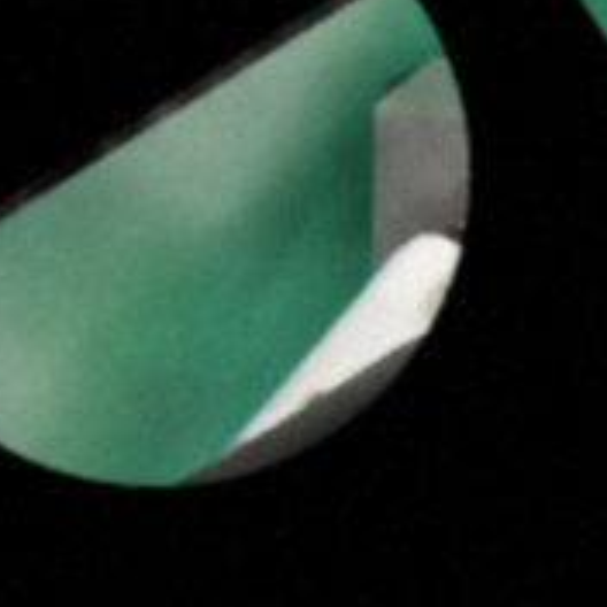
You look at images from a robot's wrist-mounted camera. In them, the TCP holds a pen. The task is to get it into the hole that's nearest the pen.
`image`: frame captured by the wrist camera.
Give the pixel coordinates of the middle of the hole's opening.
(483, 217)

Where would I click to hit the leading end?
(464, 229)

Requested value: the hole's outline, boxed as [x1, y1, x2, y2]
[438, 172, 530, 261]

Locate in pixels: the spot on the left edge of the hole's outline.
(438, 206)

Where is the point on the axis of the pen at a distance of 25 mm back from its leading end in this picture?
(425, 284)

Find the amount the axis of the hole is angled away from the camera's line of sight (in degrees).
28

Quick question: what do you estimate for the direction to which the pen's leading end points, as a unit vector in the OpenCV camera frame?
[0.54, -0.33, 0.78]

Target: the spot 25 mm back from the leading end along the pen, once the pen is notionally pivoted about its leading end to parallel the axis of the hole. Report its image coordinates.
(425, 283)

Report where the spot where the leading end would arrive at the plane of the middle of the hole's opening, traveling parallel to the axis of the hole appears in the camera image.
(465, 226)

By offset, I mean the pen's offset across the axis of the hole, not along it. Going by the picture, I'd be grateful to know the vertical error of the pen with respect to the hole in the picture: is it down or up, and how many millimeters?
Down, 3 mm

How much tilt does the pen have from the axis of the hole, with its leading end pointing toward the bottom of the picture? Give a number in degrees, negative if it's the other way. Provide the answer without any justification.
0

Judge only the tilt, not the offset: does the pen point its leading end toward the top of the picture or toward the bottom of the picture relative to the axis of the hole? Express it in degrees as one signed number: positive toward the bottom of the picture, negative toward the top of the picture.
0

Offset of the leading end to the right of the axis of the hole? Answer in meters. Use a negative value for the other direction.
-0.003

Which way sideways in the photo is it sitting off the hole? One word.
left
